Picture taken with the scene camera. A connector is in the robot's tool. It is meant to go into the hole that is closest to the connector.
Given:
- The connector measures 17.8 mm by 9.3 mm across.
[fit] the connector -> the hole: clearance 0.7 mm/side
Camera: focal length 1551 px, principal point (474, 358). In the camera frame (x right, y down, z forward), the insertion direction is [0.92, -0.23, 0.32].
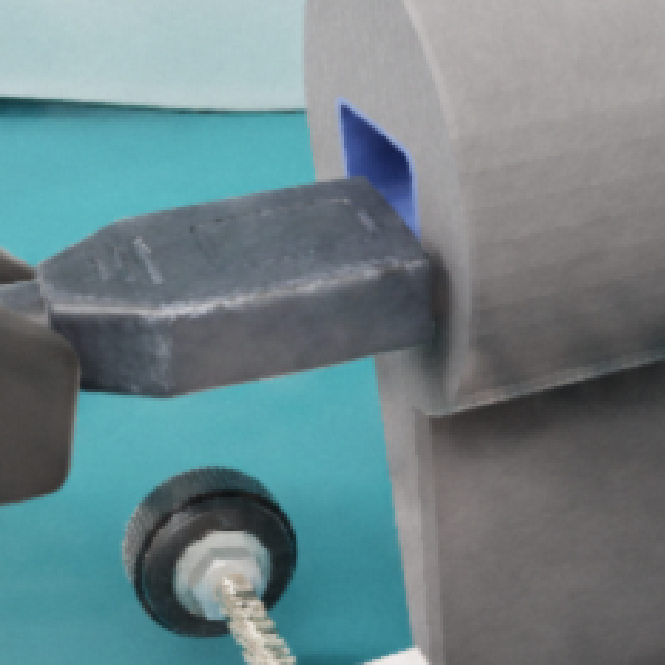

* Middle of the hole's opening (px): (377, 181)
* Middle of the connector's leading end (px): (400, 256)
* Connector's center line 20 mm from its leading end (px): (176, 300)
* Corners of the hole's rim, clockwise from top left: (339, 99), (409, 155), (419, 270), (350, 204)
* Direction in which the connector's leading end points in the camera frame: [0.92, -0.21, 0.33]
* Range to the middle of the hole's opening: 14.4 cm
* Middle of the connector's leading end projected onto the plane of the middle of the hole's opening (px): (417, 252)
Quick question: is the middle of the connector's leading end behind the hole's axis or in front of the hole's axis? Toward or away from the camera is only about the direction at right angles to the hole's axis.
In front
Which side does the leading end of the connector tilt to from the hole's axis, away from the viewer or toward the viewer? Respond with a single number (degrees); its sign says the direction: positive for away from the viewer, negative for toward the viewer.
1
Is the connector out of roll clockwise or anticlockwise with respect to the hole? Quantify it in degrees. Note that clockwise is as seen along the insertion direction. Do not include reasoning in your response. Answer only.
7° clockwise
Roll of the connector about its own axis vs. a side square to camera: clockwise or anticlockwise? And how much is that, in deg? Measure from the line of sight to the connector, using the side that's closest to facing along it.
31° clockwise
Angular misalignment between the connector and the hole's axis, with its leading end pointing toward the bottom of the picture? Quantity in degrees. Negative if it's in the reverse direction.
1
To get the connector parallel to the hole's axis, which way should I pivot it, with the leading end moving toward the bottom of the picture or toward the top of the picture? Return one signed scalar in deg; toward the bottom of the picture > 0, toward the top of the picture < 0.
-1
